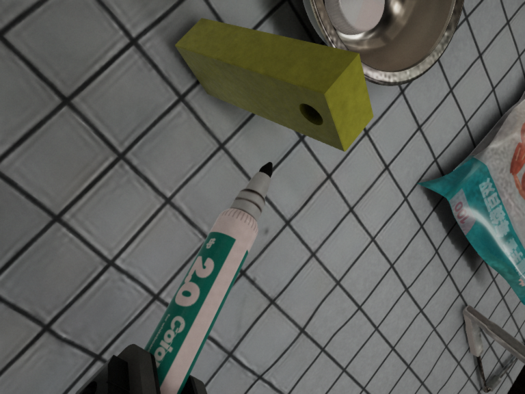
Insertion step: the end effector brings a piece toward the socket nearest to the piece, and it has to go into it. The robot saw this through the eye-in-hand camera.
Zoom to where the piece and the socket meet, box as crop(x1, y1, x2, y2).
crop(200, 90, 350, 240)
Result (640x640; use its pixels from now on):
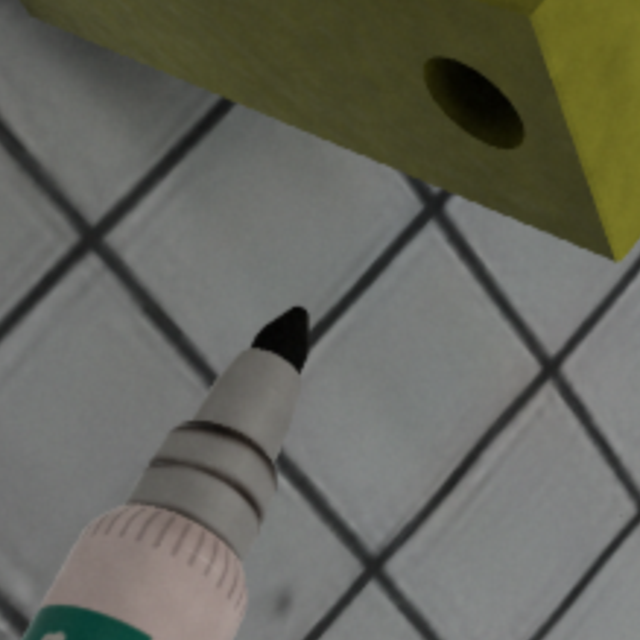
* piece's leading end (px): (301, 310)
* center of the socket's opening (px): (473, 103)
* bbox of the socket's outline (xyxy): [423, 57, 524, 149]
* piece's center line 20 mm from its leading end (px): (217, 471)
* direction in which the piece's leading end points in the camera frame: [0.39, -0.78, 0.49]
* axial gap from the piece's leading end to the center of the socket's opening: 27.0 mm
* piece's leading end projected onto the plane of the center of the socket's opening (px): (468, 112)
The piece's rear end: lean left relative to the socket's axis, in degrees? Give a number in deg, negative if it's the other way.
-10
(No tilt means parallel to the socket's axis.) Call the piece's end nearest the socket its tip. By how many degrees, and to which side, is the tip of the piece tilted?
10° to the left
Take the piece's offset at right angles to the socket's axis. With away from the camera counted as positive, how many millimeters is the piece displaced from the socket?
2.2 mm
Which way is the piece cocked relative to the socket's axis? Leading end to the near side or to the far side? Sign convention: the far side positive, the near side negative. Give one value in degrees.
19
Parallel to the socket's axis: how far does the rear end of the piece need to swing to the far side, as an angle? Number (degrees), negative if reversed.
19
